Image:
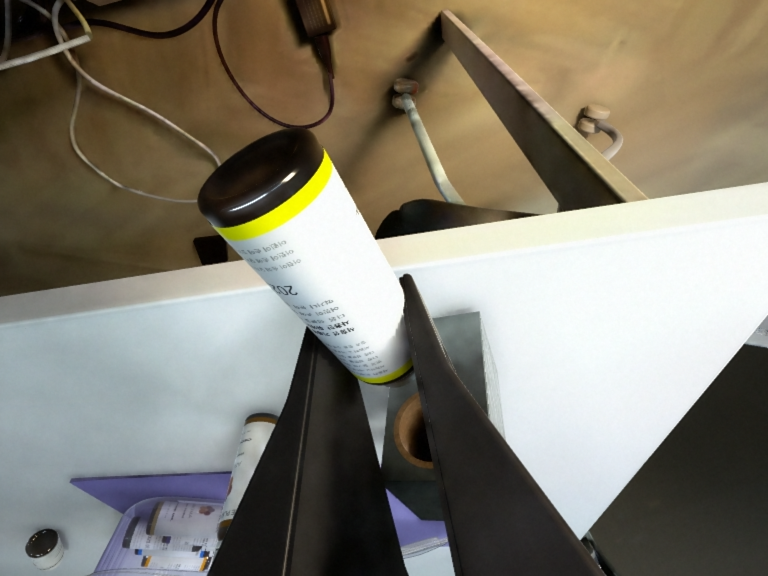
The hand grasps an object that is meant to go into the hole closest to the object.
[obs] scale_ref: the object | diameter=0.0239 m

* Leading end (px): (398, 362)
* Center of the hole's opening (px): (432, 425)
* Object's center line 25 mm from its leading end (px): (363, 315)
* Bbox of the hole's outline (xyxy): [399, 393, 467, 461]
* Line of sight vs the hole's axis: 28.3 degrees
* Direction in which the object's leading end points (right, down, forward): [0.38, 0.62, 0.68]
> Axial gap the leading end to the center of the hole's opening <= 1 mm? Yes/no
No
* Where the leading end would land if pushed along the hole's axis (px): (430, 414)
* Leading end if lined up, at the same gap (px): (399, 374)
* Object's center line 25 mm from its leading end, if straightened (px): (365, 310)
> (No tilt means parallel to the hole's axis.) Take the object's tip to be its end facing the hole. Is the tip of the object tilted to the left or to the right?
The tip is tilted to the right.
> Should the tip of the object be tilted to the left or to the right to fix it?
The tip should be tilted to the left.
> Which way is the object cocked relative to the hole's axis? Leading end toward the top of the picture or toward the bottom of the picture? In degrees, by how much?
3.4 degrees up
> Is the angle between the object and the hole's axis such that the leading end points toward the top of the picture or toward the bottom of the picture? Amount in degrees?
3.4 degrees up
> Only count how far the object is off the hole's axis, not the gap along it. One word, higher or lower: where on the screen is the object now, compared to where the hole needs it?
higher
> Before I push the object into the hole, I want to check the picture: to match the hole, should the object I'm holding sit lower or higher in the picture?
lower
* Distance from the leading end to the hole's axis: 4.0 mm
